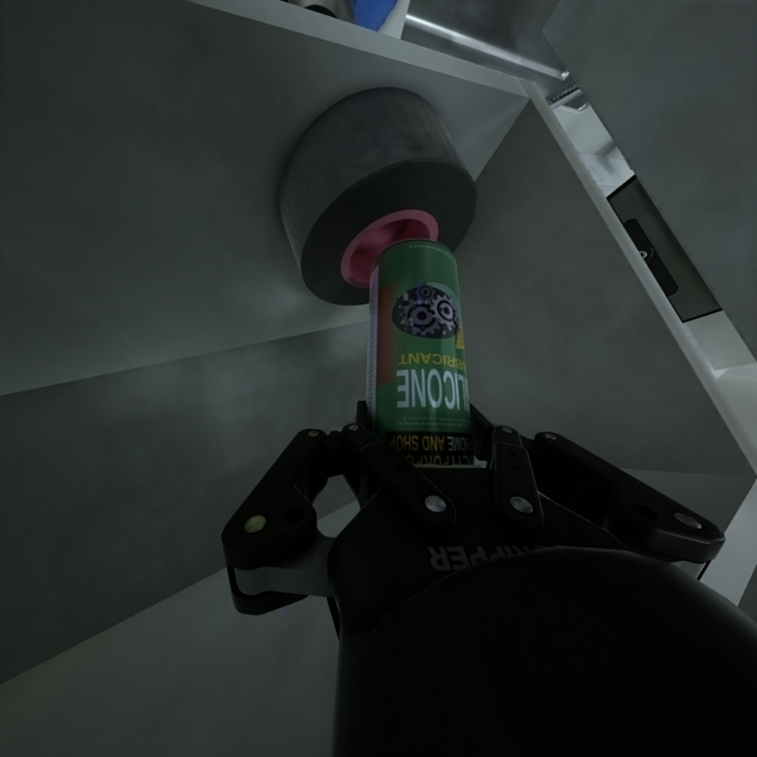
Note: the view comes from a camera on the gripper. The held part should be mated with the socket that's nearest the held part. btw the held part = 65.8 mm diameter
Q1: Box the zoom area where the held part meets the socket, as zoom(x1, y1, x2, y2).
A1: zoom(220, 90, 650, 520)
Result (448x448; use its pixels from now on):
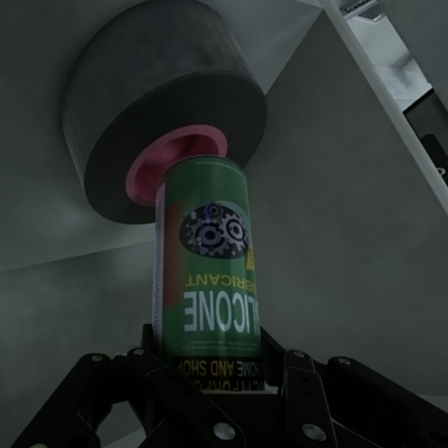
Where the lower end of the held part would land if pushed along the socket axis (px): (190, 166)
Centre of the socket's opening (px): (176, 173)
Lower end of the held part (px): (200, 189)
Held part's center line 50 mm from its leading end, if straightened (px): (226, 248)
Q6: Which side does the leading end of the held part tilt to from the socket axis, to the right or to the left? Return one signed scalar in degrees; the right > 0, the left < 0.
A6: 17.9
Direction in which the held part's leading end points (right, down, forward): [0.02, -0.96, 0.28]
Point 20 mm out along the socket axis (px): (186, 195)
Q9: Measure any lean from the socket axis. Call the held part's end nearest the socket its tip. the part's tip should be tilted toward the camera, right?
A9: yes
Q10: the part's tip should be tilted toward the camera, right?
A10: yes
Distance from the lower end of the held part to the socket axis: 11.4 mm
